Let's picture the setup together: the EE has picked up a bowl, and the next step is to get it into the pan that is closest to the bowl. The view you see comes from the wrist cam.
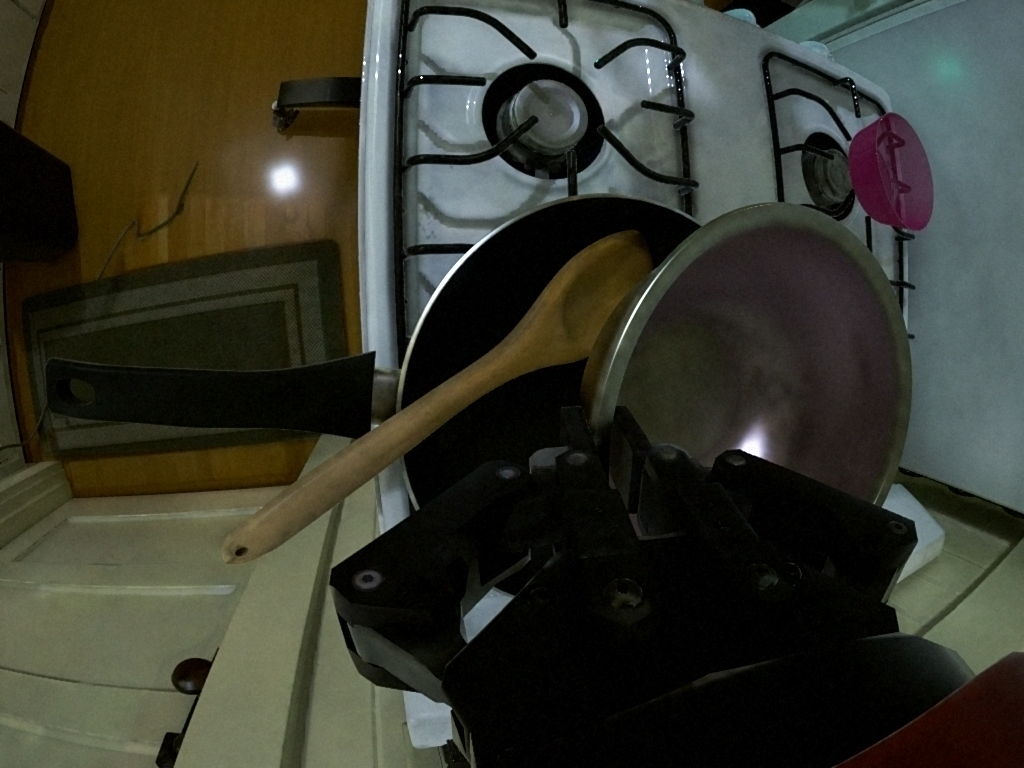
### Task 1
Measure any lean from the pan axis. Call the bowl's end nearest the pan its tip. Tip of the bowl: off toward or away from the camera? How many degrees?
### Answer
Away, 3°

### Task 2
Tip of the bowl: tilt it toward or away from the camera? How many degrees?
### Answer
Toward, 3°

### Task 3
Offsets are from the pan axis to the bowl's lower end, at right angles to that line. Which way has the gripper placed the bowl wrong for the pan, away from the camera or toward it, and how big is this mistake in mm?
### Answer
Away from the camera, 9.6 mm.

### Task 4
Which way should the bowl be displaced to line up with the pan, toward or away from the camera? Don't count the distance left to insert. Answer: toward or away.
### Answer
toward

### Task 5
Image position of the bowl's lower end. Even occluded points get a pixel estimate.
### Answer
(682, 395)

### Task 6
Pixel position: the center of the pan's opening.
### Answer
(624, 417)

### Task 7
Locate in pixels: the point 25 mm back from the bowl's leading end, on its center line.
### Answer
(707, 403)

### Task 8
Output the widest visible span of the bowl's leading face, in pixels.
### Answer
161

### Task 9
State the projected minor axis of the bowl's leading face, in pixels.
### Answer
132

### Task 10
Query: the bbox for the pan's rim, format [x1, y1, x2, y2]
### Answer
[404, 198, 778, 603]

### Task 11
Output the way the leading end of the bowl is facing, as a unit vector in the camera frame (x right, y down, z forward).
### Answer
[-0.20, -0.15, 0.97]

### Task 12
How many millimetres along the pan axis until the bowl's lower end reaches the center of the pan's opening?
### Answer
33.6 mm

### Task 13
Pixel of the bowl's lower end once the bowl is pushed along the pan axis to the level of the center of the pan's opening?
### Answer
(651, 385)

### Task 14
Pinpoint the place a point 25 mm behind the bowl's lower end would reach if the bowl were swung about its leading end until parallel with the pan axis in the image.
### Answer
(709, 404)
